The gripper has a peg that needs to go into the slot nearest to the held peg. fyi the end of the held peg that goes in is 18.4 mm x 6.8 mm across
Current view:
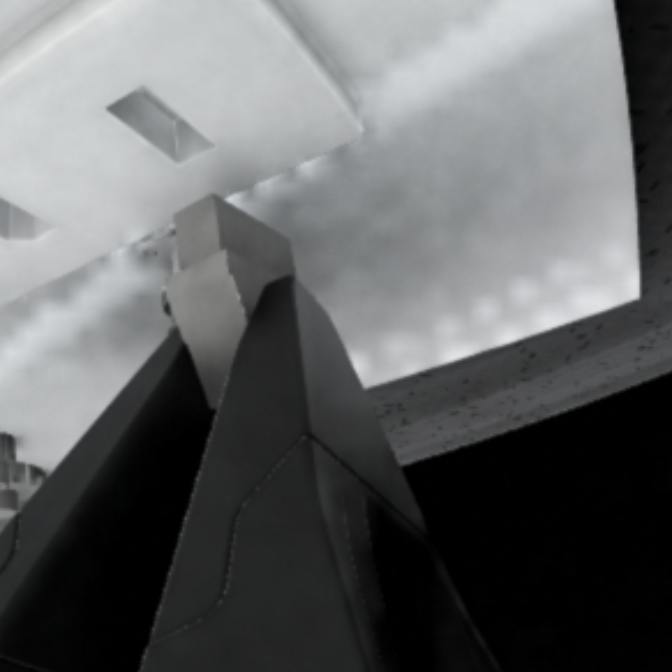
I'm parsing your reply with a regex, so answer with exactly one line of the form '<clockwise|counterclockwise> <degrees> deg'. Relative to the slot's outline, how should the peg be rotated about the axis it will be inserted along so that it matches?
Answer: clockwise 5.0 deg
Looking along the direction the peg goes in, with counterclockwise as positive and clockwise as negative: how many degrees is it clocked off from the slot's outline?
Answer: 5.0°
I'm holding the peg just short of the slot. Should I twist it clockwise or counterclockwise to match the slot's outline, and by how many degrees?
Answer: Clockwise, 5.0 degrees.
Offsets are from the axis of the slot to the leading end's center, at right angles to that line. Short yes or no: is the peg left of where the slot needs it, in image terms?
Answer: No
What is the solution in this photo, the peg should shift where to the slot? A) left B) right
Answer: A
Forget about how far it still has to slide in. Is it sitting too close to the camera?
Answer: Yes
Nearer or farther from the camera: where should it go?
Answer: farther
